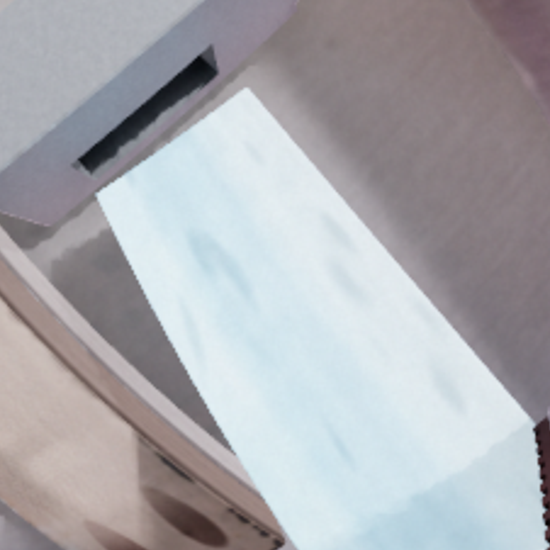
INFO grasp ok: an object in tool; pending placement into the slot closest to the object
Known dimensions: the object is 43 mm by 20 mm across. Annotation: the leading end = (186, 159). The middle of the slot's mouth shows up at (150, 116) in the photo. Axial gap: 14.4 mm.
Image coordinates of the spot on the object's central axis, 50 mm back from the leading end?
(302, 328)

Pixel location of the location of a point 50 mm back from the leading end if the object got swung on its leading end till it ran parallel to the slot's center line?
(332, 309)

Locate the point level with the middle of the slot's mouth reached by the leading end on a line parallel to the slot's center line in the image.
(148, 117)

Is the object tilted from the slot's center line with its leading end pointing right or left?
right

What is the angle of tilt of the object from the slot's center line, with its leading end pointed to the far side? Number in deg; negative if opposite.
20.3

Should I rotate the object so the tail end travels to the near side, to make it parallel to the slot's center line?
no

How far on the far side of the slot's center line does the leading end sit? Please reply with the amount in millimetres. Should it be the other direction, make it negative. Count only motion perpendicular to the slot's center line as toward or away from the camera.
-0.3

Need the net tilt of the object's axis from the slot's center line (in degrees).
21.7 degrees
